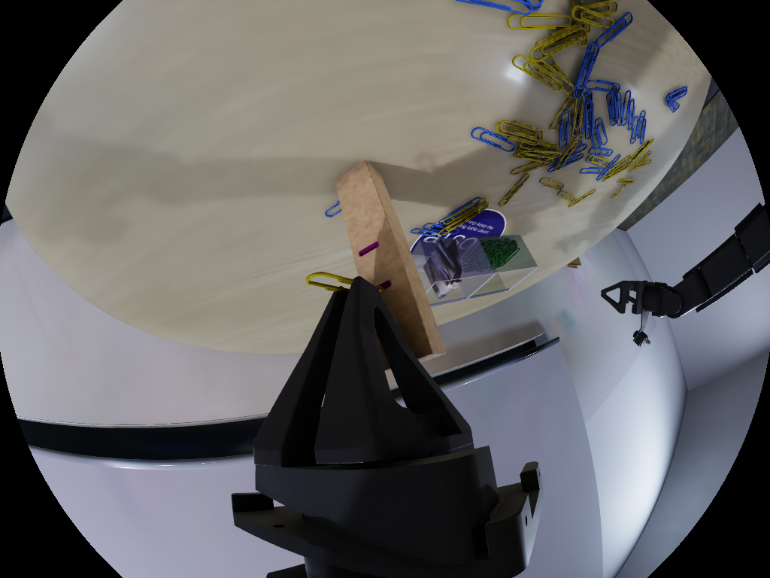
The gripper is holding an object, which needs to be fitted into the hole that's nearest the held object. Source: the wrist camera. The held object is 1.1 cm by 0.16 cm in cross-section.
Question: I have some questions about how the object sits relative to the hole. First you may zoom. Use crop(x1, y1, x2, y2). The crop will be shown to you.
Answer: crop(310, 240, 410, 340)
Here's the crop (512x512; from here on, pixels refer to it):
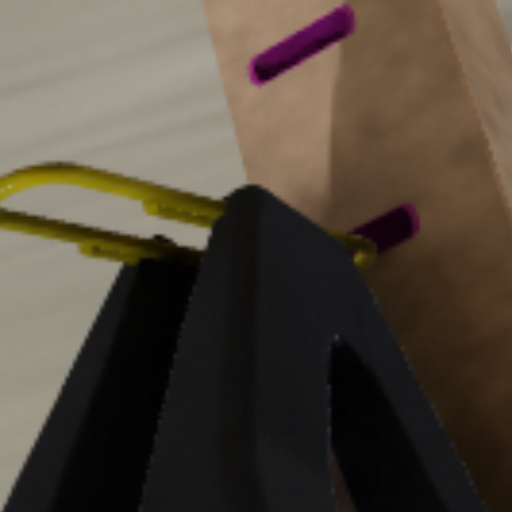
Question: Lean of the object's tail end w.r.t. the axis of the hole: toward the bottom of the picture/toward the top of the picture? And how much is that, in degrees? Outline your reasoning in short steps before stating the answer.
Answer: Leading end at (352, 270)
30 mm back along its center line: (164, 231)
If it were straight, that would be at (165, 199)
The difference has a component of 29.3 px toward the bottom of the picture
At about 12.06 px/mm, that's 29.3 / 12.06 = 2.4 mm
Its tail end leans asin(2.4 / 30) = 5° that way, so its leading end points toward the top of the picture
So: Down, 5°
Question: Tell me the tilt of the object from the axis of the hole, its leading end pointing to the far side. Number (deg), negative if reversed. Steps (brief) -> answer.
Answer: If it were straight, the object would be seen about 34° from end-on
It's seen about 32° from end-on
Its tail end leans 34 - 32 = 2° to the near side, so its leading end points to the far side
So: 2
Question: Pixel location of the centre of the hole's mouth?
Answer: (358, 245)
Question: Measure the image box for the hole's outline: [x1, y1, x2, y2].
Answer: [307, 209, 413, 281]
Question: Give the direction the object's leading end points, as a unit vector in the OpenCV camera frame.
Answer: [0.50, 0.12, 0.86]
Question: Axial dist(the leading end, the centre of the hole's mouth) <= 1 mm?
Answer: Yes
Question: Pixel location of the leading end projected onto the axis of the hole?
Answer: (358, 245)
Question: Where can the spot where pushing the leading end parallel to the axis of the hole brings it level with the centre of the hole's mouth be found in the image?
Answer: (352, 271)
